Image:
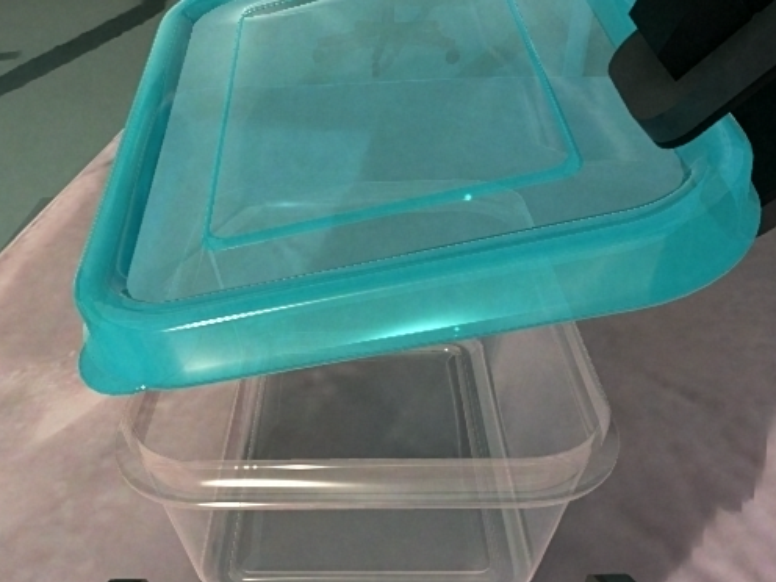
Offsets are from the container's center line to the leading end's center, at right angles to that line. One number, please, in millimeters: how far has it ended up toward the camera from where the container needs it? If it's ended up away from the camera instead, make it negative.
+4 mm

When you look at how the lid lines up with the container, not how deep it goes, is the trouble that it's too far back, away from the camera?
No

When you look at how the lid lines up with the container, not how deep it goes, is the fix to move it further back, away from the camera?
Yes

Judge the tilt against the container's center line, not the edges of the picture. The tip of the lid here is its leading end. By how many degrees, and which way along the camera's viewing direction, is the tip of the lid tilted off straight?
9.9° away from the camera

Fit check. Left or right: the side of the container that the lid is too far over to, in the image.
Right

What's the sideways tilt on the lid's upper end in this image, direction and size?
Left, 10.4°

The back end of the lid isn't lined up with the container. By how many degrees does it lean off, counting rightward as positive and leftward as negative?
-10.4°

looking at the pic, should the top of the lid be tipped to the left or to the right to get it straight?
right
